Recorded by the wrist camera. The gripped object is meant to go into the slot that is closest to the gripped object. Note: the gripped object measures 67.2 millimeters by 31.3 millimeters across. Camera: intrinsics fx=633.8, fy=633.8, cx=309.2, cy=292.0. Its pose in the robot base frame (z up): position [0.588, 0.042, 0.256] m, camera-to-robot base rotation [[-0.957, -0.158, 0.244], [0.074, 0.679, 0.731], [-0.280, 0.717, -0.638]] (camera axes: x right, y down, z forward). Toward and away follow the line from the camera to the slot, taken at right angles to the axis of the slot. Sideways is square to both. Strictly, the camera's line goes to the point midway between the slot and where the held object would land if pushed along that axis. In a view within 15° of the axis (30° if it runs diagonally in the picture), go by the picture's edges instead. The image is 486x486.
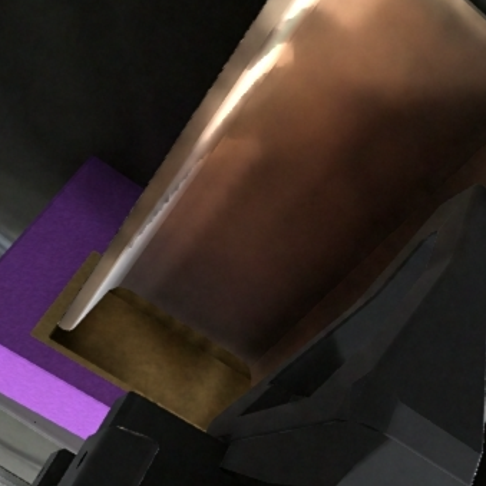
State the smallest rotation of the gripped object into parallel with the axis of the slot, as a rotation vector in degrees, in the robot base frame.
[-9, 7, 0]
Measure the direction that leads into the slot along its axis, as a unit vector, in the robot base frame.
[0.61, 0.79, 0.00]
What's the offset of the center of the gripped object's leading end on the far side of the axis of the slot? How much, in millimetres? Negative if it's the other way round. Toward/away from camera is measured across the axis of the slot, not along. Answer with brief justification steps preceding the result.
Leading end at (176, 349), slot at (170, 355)
Gap along the axis ≈ 5.6 mm
Pushed straight in, it lands at (169, 355)
Its miss has a component of 0.5 px closer to the camera
Scale that way ≈ 2.74 px/mm
Offset = 0.5 / 2.74 = 0.2 mm
Answer: -0.2
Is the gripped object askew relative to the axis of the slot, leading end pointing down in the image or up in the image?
Down
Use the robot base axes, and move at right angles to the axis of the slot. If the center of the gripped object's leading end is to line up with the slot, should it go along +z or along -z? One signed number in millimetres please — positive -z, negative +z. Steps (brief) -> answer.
Move down in the image ≈ 0.2 mm, along [-0.76, 0.59, 0.26]
Move farther from the camera ≈ 0.2 mm, along [-0.20, 0.16, -0.97]
z: 0.2 × 0.26 + 0.2 × -0.97 = -0.1 mm
Answer: +0.1
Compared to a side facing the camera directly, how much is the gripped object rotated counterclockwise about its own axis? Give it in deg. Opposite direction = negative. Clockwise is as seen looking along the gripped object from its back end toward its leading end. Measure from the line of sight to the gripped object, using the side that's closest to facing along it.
+12
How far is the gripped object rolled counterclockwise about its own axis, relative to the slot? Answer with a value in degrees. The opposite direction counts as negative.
+1
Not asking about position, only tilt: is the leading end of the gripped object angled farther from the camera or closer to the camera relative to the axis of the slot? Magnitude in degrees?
Closer, 11°
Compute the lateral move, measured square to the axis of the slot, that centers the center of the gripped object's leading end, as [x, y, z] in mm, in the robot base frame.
[-0.2, 0.1, -0.1]
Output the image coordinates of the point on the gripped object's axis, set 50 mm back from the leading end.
(261, 252)
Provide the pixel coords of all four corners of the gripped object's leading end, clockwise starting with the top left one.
(102, 261), (273, 368), (251, 440), (56, 325)
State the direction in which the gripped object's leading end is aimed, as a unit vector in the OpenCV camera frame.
[-0.58, 0.57, 0.58]
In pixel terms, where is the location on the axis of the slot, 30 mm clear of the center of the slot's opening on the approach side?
(209, 317)
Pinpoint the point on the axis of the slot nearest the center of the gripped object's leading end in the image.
(177, 349)
